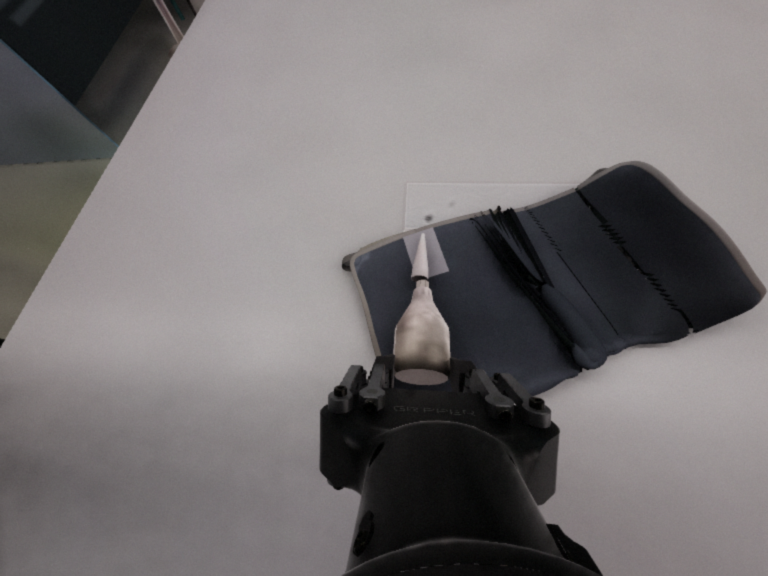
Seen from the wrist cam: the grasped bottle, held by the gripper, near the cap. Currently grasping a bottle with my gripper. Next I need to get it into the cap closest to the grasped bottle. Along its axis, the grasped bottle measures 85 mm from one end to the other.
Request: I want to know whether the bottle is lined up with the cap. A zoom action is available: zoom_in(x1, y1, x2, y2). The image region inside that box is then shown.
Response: zoom_in(390, 240, 490, 340)
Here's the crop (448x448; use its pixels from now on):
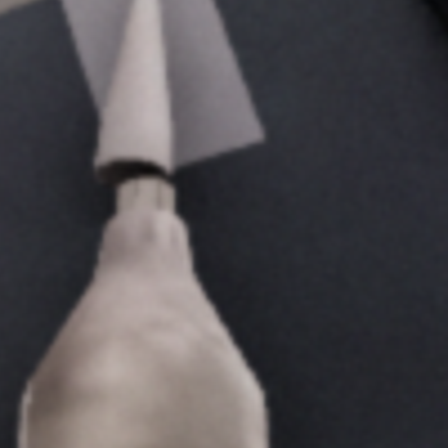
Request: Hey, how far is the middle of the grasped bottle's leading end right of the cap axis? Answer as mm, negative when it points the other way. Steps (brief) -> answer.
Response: Leading end at [146, 194], cap at [132, 175]
Gap along the axis ≈ 5.4 mm
Pushed straight in, it lands at [148, 170]
Its miss has a component of 15.4 px right
Scale that way ≈ 4.91 px/mm
Offset = 15.4 / 4.91 = 3.1 mm
Answer: 3.1
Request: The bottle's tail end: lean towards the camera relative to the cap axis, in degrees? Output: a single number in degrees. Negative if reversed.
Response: 8
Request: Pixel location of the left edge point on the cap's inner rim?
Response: [99, 173]
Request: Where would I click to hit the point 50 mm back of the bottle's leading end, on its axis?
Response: [142, 421]
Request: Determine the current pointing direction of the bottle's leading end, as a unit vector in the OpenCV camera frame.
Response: [0.09, -0.83, 0.55]
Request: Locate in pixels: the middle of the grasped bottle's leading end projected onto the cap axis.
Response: [130, 199]
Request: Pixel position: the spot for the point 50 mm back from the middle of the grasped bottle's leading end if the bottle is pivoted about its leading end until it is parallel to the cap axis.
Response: [129, 434]
